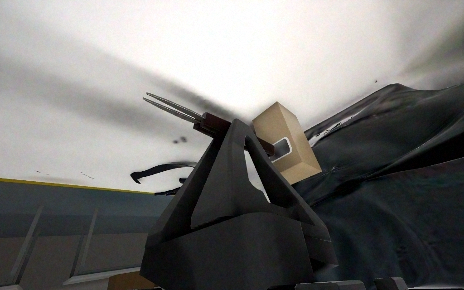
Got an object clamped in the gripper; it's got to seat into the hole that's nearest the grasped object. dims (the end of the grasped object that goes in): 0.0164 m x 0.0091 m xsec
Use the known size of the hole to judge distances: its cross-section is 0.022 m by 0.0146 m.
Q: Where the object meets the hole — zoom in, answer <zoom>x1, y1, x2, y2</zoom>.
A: <zoom>230, 120, 330, 220</zoom>
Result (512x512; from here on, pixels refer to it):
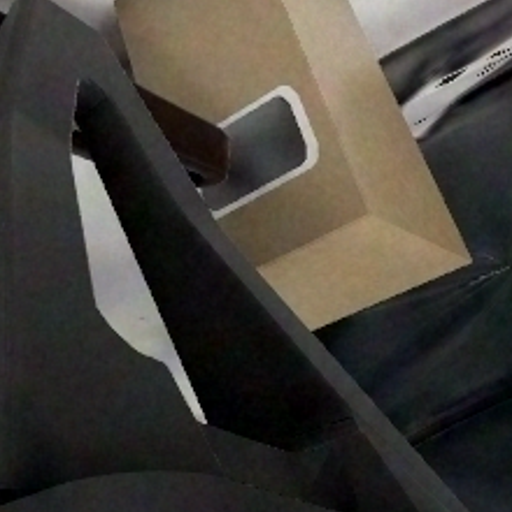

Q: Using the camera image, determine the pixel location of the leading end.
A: (208, 167)

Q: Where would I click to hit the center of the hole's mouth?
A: (246, 154)

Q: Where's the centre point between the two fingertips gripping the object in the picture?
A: (13, 50)

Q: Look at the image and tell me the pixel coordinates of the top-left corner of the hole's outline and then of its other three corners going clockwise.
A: (188, 149), (284, 90), (312, 159), (209, 216)

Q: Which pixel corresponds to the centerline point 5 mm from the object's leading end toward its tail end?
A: (190, 159)

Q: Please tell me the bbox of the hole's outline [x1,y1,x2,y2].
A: [188, 90, 312, 216]

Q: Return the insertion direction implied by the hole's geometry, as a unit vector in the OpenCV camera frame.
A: [0.72, 0.28, 0.63]

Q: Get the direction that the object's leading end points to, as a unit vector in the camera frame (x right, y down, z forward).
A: [0.73, 0.30, 0.62]

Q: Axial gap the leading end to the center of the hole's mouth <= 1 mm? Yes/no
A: no

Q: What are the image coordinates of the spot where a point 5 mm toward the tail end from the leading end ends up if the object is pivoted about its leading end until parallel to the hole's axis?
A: (190, 160)

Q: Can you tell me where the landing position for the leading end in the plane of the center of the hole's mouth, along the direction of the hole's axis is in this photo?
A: (249, 185)

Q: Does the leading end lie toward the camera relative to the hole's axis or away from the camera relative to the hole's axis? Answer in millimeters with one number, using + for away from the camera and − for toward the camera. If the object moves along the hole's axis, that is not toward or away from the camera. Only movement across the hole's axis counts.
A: -3.4

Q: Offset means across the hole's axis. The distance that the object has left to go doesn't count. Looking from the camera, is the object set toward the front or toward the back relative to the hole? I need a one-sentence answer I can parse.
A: It is set toward the front.

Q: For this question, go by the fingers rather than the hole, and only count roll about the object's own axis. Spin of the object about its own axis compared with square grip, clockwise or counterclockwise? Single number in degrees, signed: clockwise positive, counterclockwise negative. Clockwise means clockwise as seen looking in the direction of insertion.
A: 22

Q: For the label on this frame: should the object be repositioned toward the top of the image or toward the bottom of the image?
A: Top

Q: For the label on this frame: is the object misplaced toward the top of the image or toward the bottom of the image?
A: Bottom

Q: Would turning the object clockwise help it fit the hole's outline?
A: No.

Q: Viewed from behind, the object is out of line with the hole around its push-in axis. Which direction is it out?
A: Clockwise

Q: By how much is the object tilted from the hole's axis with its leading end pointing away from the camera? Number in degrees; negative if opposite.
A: -1
